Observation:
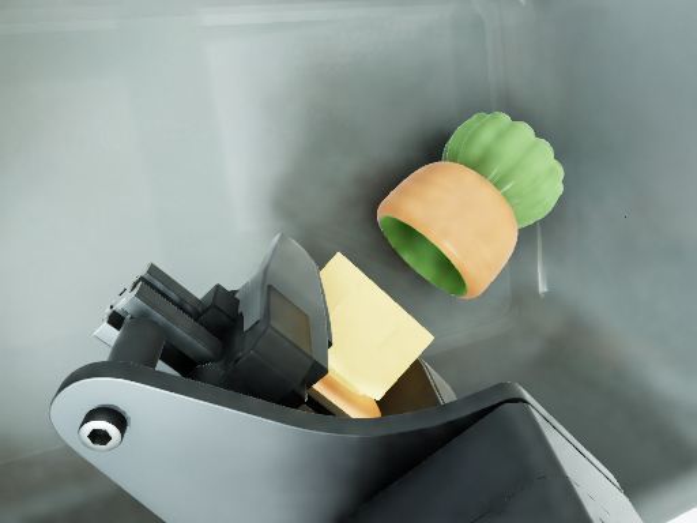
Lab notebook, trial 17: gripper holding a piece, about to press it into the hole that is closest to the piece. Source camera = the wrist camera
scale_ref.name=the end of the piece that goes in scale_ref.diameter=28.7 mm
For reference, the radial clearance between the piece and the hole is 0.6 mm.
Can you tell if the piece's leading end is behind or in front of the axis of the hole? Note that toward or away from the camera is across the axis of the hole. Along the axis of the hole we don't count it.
in front
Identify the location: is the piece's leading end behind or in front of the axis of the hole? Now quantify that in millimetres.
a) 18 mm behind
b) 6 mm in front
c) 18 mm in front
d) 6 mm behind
c
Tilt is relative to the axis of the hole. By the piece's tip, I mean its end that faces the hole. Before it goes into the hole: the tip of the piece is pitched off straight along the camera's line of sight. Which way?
Toward the lens
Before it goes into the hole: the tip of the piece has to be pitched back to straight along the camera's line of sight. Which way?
Away from the lens
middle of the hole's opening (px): (422, 256)
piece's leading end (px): (386, 293)
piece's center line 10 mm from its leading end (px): (357, 326)
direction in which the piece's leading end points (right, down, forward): [0.66, -0.75, 0.00]
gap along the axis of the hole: 18 mm
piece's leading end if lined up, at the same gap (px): (378, 304)
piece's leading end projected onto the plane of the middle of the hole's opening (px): (436, 239)
